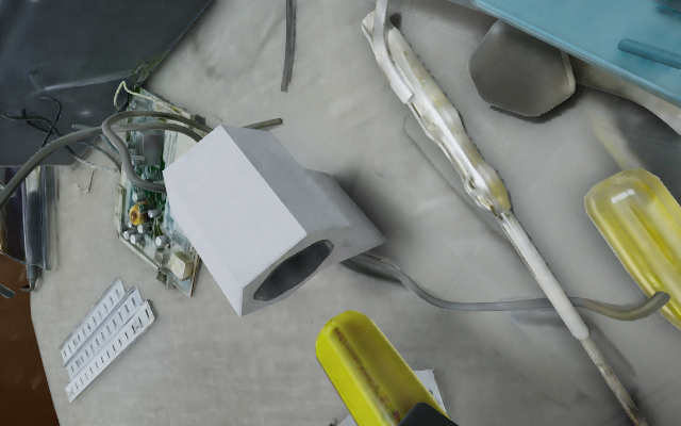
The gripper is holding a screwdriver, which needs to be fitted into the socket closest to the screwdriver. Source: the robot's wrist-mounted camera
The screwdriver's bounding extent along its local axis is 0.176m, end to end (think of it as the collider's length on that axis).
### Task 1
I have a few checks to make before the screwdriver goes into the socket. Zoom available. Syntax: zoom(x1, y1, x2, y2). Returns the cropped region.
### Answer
zoom(220, 136, 510, 426)
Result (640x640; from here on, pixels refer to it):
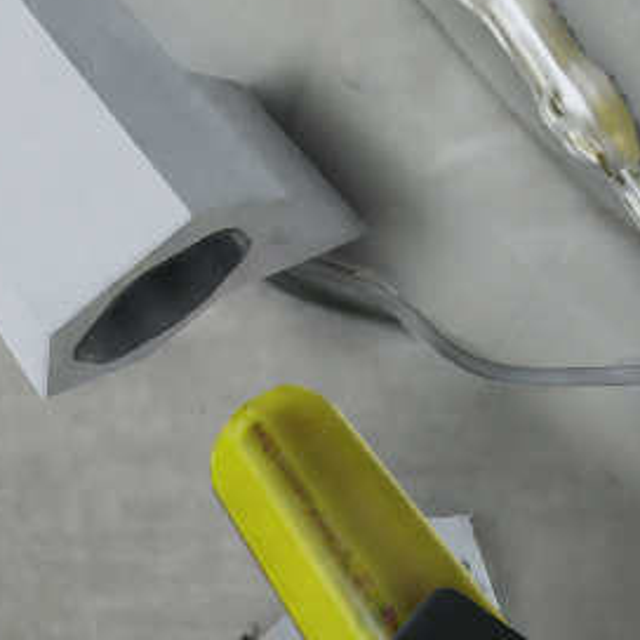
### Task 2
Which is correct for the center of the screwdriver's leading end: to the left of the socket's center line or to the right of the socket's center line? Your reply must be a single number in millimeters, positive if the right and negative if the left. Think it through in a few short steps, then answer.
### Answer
Leading end at (248, 413), socket at (167, 297)
Gap along the axis ≈ 19.4 mm
Pushed straight in, it lands at (163, 299)
Its miss has a component of 4.3 px to the left
Scale that way ≈ 7.32 px/mm
Offset = 4.3 / 7.32 = 0.6 mm
Answer: -0.6
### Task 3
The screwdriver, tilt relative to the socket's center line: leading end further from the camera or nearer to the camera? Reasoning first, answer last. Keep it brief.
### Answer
If it were straight, the screwdriver would be seen about 83° from end-on
It's seen about 69° from end-on
Its rear end leans 83 - 69 = 14° nearer to the camera, so its leading end points further from the camera
Answer: further
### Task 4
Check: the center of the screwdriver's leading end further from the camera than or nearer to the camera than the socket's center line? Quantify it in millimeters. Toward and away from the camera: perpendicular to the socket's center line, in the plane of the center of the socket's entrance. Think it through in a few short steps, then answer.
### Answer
Leading end at (248, 413), socket at (167, 297)
Gap along the axis ≈ 19.4 mm
Pushed straight in, it lands at (163, 299)
Its miss has a component of 0.8 px nearer to the camera
Scale that way ≈ 2.06 px/mm
Offset = 0.8 / 2.06 = 0.4 mm
Answer: nearer, 0.4 mm
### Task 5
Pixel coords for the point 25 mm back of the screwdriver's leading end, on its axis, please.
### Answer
(371, 579)
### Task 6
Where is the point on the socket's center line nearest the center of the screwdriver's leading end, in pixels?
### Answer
(252, 410)
